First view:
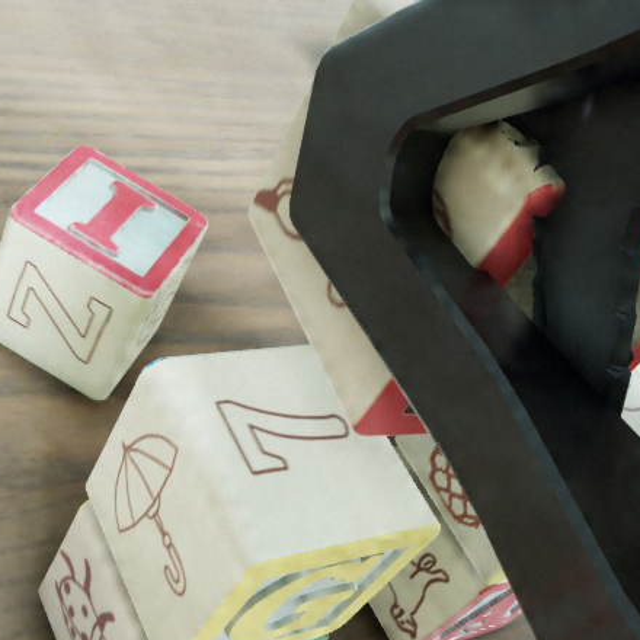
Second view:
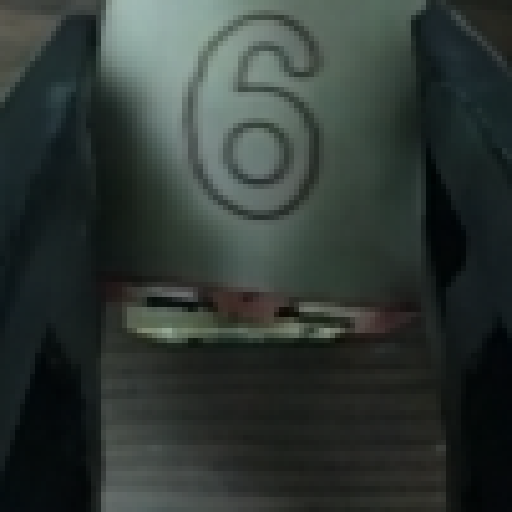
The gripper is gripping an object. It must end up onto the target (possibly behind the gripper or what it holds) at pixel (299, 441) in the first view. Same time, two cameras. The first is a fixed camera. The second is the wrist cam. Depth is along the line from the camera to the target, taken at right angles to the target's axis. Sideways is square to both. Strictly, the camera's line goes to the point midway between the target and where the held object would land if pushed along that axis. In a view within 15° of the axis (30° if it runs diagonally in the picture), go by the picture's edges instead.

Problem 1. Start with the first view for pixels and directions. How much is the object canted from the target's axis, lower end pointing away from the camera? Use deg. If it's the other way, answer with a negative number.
-1
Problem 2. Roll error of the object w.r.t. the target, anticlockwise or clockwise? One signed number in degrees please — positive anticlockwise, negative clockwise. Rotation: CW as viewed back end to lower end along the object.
-6
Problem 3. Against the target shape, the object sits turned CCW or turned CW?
CW
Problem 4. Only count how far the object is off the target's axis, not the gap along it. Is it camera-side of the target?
No.
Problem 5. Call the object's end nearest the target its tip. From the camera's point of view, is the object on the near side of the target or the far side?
The far side.
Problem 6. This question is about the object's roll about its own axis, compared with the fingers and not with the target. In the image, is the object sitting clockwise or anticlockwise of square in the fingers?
clockwise
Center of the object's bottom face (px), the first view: [403, 325]
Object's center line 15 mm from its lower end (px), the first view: [483, 217]
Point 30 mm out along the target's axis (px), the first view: [431, 264]
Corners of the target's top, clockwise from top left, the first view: [150, 355], [335, 339], [448, 526], [254, 569]
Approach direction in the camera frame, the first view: [-0.34, 0.57, 0.75]
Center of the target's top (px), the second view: [238, 200]
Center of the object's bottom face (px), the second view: [255, 175]
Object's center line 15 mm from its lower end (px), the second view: [255, 145]
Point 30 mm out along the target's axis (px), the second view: [234, 157]
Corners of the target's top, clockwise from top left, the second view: [133, 88], [340, 85], [356, 326], [126, 328]
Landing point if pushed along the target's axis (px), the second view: [255, 203]
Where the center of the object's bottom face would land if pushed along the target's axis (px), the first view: [315, 441]
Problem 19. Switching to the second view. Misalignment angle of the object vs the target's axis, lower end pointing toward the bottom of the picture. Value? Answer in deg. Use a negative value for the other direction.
1
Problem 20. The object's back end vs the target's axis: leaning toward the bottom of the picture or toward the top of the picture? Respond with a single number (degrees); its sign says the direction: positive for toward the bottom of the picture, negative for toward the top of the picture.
-1
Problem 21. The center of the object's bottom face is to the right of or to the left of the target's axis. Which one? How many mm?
2 mm right
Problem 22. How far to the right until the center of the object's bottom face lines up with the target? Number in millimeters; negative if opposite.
-2
